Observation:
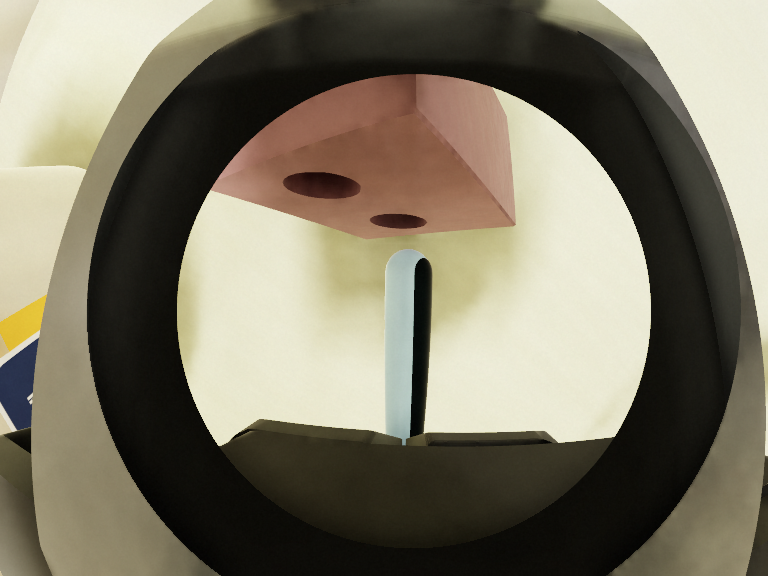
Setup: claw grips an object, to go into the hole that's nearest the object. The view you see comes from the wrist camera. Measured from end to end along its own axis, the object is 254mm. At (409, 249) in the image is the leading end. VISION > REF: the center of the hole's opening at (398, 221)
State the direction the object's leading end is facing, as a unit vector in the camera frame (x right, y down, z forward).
[0.04, -0.99, 0.15]
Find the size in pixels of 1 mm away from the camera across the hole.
0.9
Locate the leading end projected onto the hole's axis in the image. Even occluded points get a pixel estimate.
(398, 247)
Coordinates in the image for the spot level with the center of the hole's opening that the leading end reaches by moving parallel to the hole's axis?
(409, 224)
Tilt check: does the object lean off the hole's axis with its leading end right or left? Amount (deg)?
right, 1 deg
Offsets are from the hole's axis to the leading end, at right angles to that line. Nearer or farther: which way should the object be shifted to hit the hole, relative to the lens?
Nearer
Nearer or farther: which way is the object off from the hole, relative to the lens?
Farther
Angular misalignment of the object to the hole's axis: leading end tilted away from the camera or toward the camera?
away
